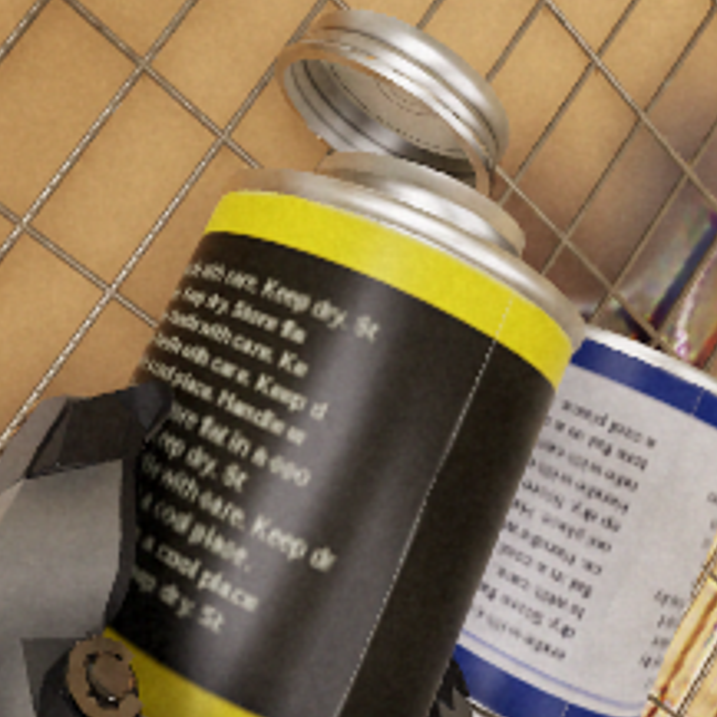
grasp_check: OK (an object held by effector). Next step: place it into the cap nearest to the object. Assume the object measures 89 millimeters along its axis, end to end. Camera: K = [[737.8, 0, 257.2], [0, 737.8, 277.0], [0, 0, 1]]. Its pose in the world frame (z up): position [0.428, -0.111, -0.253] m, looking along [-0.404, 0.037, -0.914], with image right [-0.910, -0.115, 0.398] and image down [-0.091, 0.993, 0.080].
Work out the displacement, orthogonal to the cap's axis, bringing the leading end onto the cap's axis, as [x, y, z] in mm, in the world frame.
[8.9, -5.5, -10.9]

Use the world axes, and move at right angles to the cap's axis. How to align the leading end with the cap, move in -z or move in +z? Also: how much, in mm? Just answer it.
-z, 10.9 mm

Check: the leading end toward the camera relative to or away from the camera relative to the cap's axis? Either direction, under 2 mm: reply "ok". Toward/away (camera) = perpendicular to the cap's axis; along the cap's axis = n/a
Toward

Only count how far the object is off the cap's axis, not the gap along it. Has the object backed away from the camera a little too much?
No

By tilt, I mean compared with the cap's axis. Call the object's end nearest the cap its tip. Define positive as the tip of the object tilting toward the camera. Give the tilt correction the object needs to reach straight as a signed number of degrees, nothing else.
2

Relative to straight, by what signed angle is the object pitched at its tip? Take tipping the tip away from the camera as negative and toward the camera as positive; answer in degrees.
-2°

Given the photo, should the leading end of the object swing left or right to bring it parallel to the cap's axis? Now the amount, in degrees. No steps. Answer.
Right, 9 deg

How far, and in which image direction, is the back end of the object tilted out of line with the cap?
9° to the right

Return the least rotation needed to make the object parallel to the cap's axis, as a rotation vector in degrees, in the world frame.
[-5, 2, -7]

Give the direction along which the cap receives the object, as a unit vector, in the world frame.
[-0.48, -0.88, 0.05]
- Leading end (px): [417, 209]
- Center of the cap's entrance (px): [376, 135]
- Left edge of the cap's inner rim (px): [283, 75]
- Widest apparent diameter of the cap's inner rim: 226 px
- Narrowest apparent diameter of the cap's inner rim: 83 px
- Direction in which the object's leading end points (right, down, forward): [0.43, -0.89, 0.16]
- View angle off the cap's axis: 69 deg
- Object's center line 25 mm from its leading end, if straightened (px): [344, 320]
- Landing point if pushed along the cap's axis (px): [445, 167]
